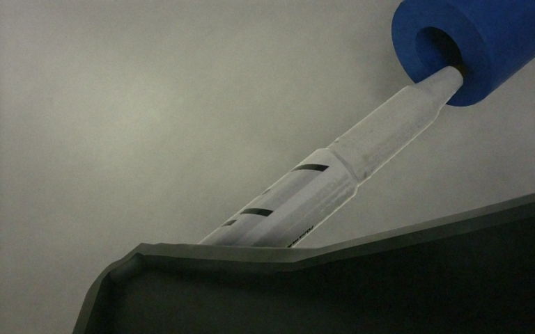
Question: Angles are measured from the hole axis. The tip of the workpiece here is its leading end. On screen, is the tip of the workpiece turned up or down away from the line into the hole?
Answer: up

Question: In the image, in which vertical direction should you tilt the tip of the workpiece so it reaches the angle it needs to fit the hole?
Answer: Down

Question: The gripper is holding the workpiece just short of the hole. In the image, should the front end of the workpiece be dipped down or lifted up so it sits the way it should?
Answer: down

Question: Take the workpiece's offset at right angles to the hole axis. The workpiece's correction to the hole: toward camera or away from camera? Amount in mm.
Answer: Away from camera, 3.2 mm.

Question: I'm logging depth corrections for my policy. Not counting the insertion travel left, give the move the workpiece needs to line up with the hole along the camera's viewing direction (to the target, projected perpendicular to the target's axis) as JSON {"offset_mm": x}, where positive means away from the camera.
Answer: {"offset_mm": 3.2}

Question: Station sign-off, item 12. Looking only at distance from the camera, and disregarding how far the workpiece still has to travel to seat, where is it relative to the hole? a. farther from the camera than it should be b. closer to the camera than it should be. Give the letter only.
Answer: b

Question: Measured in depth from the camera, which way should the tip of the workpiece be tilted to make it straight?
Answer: Away from the camera

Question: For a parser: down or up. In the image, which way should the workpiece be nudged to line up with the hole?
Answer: up
